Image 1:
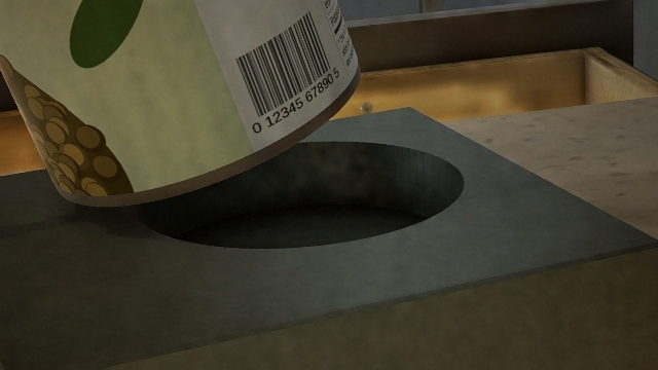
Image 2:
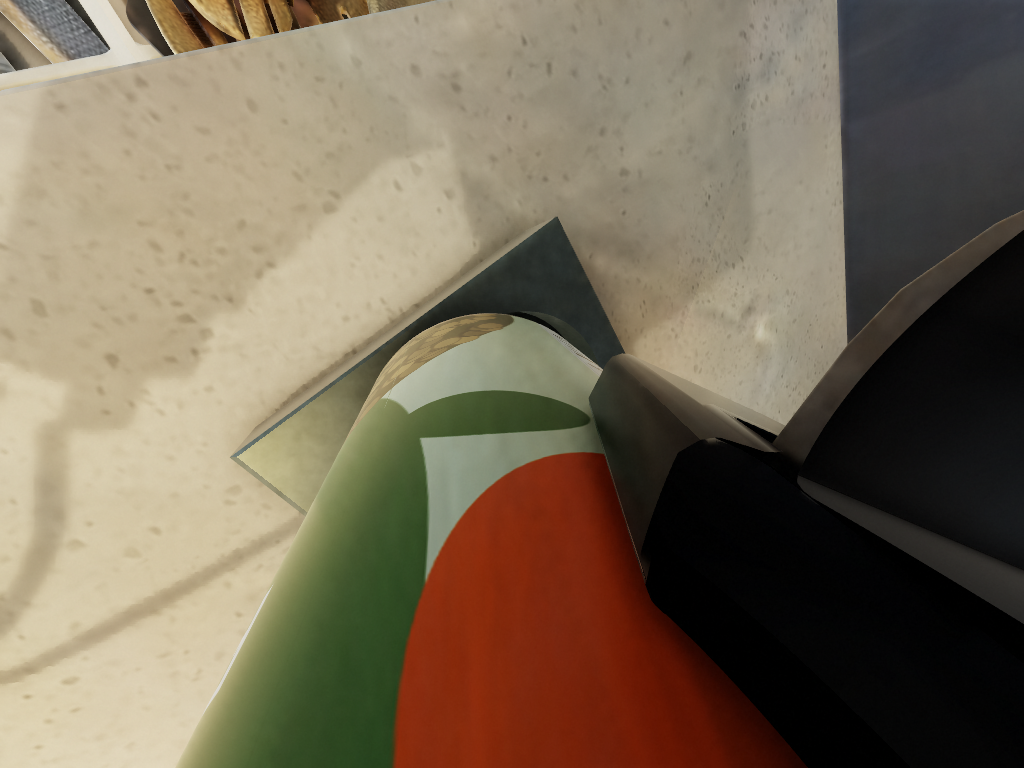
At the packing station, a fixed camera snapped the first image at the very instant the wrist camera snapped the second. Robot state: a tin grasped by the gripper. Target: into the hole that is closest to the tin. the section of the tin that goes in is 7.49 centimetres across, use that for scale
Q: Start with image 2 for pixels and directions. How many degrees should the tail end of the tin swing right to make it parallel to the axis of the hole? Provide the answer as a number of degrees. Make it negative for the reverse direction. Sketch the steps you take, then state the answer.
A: Leading end at (488, 426)
50 mm back along its center line: (516, 548)
If it were straight, that would be at (573, 503)
The difference has a component of 53.3 px left
At about 4.6 px/mm, that's 53.3 / 4.6 = 11.6 mm
Its tail end leans asin(11.6 / 50) = 13° that way, so its leading end points right
Answer: 13
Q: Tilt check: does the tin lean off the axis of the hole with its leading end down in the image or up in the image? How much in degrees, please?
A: 9° up
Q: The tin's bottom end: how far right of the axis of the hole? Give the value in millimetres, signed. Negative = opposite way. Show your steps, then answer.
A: Leading end at (488, 426), hole at (524, 409)
Gap along the axis ≈ 15.3 mm
Pushed straight in, it lands at (474, 413)
Its miss has a component of 50.9 px left
Scale that way ≈ 2.46 px/mm
Offset = 50.9 / 2.46 = 20.7 mm
Answer: -20.7
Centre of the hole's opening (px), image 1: (298, 189)
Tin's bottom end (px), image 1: (207, 123)
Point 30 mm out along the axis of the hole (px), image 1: (288, 61)
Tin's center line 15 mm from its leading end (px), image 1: (183, 65)
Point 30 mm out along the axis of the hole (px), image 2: (566, 434)
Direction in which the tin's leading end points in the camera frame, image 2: [-0.17, -0.37, 0.91]
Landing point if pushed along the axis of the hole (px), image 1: (214, 186)
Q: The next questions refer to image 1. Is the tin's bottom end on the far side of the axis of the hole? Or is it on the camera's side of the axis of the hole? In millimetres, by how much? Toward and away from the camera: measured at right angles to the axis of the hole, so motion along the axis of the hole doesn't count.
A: 7.3 mm to the far side
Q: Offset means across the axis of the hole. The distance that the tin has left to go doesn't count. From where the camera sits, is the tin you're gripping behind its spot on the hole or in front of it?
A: Behind
